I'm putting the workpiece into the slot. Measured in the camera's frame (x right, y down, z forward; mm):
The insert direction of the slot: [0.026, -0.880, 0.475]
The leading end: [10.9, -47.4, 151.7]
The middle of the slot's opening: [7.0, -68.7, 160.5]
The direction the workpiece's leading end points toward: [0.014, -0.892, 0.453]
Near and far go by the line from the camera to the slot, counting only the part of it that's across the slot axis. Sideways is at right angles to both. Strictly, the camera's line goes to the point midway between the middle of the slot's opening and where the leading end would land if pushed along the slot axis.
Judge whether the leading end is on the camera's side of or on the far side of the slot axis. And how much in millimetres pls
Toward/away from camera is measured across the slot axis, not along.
far side, 2.6 mm
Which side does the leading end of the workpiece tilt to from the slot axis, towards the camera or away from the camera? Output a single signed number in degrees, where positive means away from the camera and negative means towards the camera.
-1.5
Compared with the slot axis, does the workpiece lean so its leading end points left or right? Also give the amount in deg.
left, 0.6 deg
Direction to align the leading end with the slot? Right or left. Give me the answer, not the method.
left
